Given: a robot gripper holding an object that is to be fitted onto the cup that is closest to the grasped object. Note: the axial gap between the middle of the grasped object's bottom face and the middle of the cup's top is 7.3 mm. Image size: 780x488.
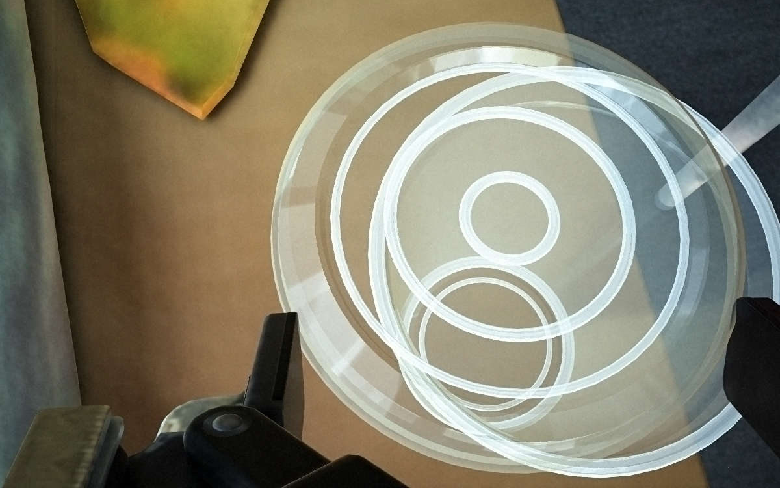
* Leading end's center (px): [502, 231]
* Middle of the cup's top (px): [581, 254]
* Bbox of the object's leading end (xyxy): [271, 37, 734, 472]
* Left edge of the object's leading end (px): [270, 230]
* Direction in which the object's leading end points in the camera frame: [-0.02, 0.36, 0.93]
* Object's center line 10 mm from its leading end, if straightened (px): [512, 217]
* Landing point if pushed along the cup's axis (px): [495, 241]
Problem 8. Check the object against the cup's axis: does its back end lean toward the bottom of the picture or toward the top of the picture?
Up
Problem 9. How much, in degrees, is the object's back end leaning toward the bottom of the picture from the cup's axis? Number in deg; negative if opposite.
-4
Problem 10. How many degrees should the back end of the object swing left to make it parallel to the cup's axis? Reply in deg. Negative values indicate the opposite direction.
-1
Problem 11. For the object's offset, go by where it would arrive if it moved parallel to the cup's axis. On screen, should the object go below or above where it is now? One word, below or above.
below
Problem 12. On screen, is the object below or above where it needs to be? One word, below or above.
above
